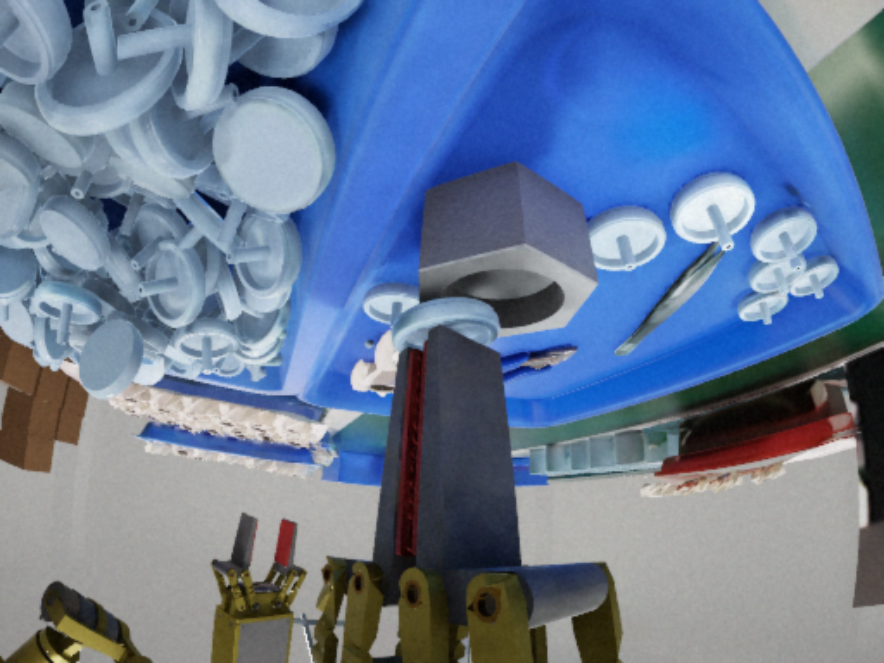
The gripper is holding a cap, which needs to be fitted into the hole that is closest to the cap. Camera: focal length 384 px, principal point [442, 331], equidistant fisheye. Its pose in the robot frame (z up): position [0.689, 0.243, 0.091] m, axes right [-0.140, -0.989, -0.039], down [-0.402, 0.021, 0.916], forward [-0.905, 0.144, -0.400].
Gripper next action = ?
Tilt the cap's tail end 9.7 degrees left, pivoting on its leading end. Shift the cap 17.7 mm right and 2.0 mm closer to the camera. Then guide it straight in.
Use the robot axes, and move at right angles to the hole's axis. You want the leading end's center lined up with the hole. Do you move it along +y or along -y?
-y
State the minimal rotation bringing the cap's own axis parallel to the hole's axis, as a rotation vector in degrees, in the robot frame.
[-10, 2, 0]
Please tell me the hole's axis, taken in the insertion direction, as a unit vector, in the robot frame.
[0.00, 0.00, -1.00]
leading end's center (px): [444, 321]
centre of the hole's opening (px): [502, 302]
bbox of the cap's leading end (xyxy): [393, 296, 494, 341]
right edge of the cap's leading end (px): [494, 314]
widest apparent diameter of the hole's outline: 124 px
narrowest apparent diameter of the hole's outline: 59 px
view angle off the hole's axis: 62.1 degrees
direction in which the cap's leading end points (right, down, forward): [-0.13, -0.91, 0.39]
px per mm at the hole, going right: 3.3
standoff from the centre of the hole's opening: 5.4 mm
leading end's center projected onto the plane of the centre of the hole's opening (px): [444, 305]
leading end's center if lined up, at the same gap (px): [503, 319]
